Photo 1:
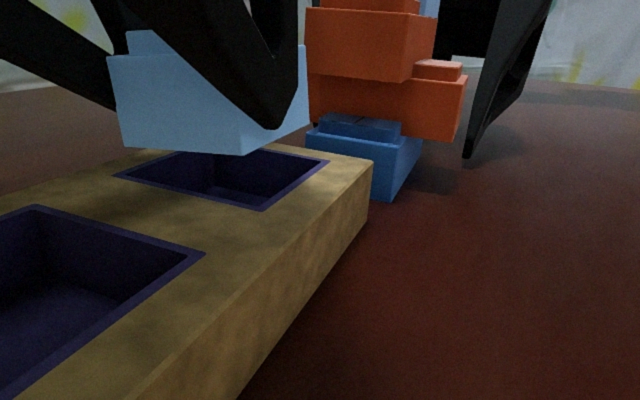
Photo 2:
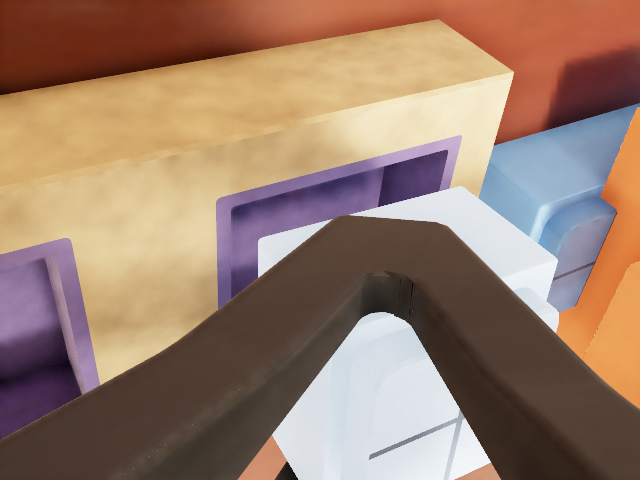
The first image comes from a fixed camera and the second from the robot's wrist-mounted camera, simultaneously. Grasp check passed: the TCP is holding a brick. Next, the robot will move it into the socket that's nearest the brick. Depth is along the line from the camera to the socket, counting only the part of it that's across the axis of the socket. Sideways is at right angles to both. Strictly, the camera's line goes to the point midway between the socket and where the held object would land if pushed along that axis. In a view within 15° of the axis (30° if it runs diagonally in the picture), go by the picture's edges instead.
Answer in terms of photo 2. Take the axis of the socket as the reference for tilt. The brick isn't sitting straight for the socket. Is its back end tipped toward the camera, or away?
Toward
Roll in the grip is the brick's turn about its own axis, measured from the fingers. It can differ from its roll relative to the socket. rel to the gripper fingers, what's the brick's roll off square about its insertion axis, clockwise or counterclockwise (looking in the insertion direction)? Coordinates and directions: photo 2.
clockwise
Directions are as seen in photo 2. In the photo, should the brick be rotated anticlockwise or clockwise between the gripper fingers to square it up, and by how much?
It should be rotated 2° anticlockwise between the fingers.
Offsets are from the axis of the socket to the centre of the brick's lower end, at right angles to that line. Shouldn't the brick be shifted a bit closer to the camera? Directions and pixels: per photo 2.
No
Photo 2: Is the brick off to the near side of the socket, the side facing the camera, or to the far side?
near
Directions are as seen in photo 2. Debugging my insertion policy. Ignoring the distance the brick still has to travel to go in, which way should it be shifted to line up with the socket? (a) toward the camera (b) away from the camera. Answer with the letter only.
b
